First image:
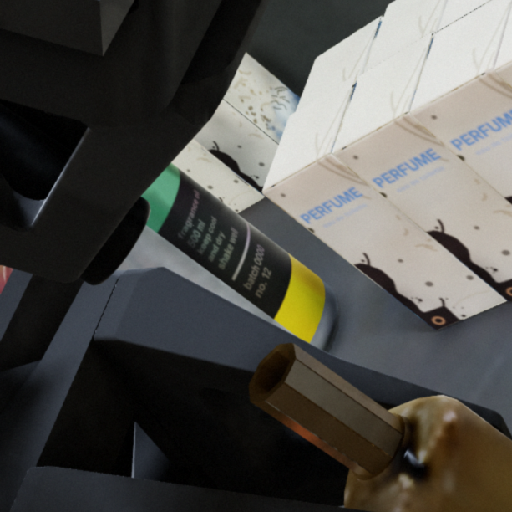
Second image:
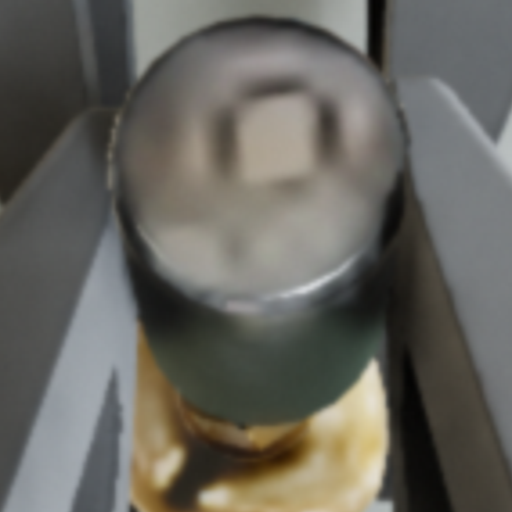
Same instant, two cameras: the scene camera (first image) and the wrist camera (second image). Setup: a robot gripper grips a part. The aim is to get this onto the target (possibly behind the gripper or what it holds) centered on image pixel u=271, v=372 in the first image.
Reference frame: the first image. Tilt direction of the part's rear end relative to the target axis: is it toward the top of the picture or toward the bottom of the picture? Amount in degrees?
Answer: down, 3°
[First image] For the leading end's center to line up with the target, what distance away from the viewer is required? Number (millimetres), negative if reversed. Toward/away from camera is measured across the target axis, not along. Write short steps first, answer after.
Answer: Leading end at [123, 245], target at [271, 372]
Gap along the axis ≈ 33.3 mm
Pushed straight on, it lands at [278, 357]
Its miss has a component of 3.2 px away from the viewer
Scale that way ≈ 2.59 px/mm
Offset = 3.2 / 2.59 = 1.2 mm
=> -1.2
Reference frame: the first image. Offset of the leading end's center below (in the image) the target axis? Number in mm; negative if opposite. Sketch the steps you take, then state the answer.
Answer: Leading end at [123, 245], target at [271, 372]
Gap along the axis ≈ 33.3 mm
Pushed straight on, it lands at [278, 357]
Its miss has a component of 16.1 px toward the top of the picture
Scale that way ≈ 6.06 px/mm
Offset = 16.1 / 6.06 = 2.7 mm
=> -2.7
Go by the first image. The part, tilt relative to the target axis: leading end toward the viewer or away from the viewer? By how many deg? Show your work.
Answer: If it were straight, the part would be seen about 72° from end-on
It's seen about 78° from end-on
Its rear end leans 78 - 72 = 6° away from the viewer, so its leading end points toward the viewer
=> toward, 6°
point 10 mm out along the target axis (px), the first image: [226, 340]
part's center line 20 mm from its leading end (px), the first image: [13, 174]
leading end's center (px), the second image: [264, 299]
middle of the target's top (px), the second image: [236, 349]
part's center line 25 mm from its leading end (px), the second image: [261, 180]
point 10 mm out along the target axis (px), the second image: [232, 334]
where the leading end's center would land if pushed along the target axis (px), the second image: [272, 356]
